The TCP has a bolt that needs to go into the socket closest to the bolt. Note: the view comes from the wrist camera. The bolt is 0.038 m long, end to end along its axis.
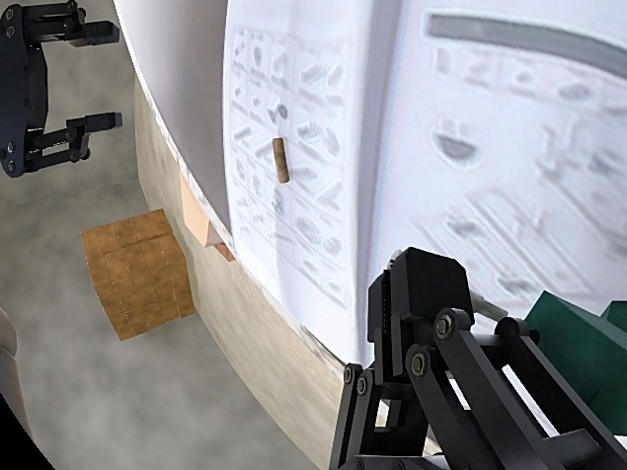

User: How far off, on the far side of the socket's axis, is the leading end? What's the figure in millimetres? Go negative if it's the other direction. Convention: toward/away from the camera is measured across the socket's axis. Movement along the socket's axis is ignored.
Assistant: 6.1

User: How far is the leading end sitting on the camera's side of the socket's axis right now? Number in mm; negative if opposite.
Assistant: -6.1

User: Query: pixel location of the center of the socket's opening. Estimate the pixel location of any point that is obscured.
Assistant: [530, 340]

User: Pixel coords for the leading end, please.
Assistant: [503, 316]

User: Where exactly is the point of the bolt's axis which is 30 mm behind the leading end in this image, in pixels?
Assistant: [418, 273]

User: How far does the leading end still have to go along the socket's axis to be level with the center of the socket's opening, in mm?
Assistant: 8.6 mm

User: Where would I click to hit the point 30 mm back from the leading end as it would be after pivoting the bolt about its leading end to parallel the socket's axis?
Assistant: [418, 275]

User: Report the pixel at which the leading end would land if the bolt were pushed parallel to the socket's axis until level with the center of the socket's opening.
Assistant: [523, 325]

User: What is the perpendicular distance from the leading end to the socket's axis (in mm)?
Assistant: 7.1 mm
